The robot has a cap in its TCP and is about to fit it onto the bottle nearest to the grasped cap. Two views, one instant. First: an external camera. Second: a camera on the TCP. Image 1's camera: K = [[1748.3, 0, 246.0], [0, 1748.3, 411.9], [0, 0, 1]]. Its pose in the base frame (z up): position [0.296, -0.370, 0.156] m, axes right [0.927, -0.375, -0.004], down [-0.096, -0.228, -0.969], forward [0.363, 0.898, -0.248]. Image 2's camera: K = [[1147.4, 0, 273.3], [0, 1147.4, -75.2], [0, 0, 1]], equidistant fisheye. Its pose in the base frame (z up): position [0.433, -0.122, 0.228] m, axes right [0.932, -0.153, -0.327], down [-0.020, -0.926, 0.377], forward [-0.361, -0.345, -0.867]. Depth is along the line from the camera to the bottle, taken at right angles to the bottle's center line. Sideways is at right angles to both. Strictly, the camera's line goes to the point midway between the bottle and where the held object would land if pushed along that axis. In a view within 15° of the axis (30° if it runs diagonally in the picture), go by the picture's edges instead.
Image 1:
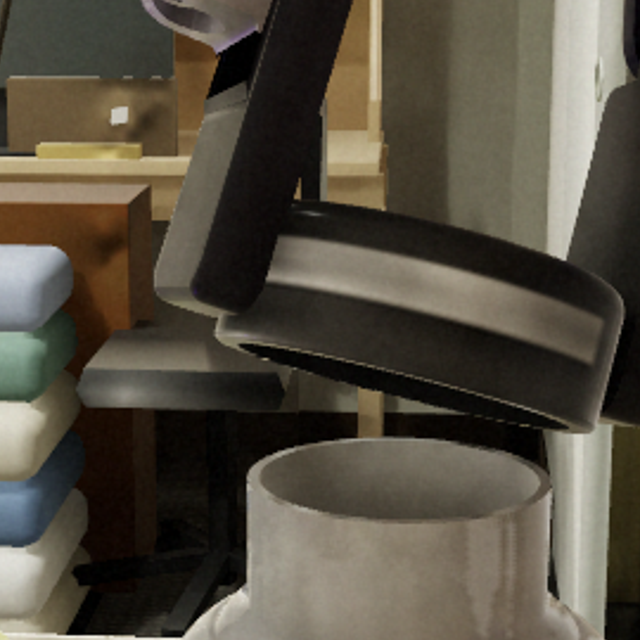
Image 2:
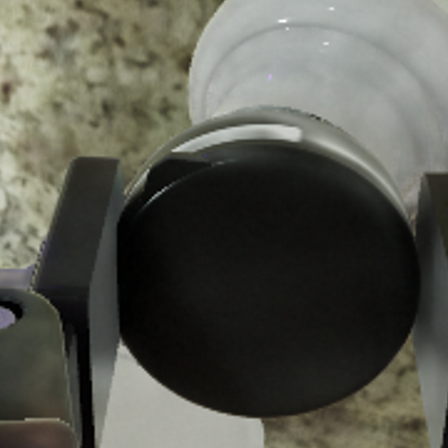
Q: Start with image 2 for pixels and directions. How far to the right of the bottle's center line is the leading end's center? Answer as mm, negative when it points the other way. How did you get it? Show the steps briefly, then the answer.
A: Leading end at (264,244), bottle at (287,200)
Gap along the axis ≈ 9.8 mm
Pushed straight on, it lands at (287,203)
Its miss has a component of 1.7 px right
Scale that way ≈ 7.02 px/mm
Offset = 1.7 / 7.02 = 0.2 mm
So: +0.2
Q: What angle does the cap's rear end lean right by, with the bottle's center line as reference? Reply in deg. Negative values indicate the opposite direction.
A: +12
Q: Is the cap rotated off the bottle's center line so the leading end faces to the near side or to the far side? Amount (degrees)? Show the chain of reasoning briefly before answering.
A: Leading end at (264,244)
10 mm back along its center line: (263,280)
If it were straight, that would be at (239,290)
The difference has a component of 16.5 px to the near side
At about 5.39 px/mm, that's 16.5 / 5.39 = 3.1 mm
Its rear end leans asin(3.1 / 10) = 18° that way, so its leading end points to the far side
So: far side, 18°
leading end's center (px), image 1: (401,387)
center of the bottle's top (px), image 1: (398,477)
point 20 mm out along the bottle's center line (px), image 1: (401,288)
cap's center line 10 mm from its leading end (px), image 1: (425,293)
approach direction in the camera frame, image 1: [0.00, 0.97, 0.25]
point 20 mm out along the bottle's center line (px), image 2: (238,288)
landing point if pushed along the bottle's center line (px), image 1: (400,478)
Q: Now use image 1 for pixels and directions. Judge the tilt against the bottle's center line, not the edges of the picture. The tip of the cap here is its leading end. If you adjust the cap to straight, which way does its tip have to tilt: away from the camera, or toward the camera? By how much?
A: Away from the camera, 17 degrees
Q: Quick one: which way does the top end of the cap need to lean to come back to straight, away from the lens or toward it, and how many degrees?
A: Toward the lens, 17°
